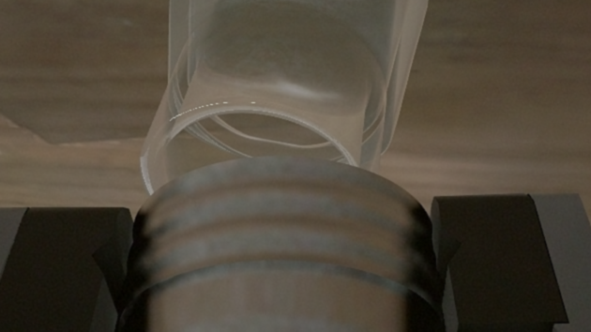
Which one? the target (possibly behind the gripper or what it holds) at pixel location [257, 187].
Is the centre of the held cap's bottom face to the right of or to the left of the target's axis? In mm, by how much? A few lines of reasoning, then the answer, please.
Leading end at (284, 246), target at (257, 187)
Gap along the axis ≈ 12.6 mm
Pushed straight on, it lands at (299, 166)
Its miss has a component of 37.3 px to the right
Scale that way ≈ 8.1 px/mm
Offset = 37.3 / 8.1 = 4.6 mm
=> Right, 4.6 mm
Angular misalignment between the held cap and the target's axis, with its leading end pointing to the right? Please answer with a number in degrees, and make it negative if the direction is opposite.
-8
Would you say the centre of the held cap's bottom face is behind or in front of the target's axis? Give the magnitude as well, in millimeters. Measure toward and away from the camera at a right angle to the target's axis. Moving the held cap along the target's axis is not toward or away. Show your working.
Leading end at (284, 246), target at (257, 187)
Gap along the axis ≈ 12.6 mm
Pushed straight on, it lands at (299, 166)
Its miss has a component of 29.9 px toward the viewer
Scale that way ≈ 5.6 px/mm
Offset = 29.9 / 5.6 = 5.3 mm
=> In front, 5.3 mm
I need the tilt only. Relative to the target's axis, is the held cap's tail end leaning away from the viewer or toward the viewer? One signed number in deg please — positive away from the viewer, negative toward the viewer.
7
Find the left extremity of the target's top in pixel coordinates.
(137, 161)
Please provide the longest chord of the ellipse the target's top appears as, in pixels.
240 px
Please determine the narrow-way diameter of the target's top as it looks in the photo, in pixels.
164 px
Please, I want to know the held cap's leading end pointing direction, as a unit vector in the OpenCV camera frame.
[-0.01, -0.77, 0.63]
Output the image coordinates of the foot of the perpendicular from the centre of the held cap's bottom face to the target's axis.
(237, 267)
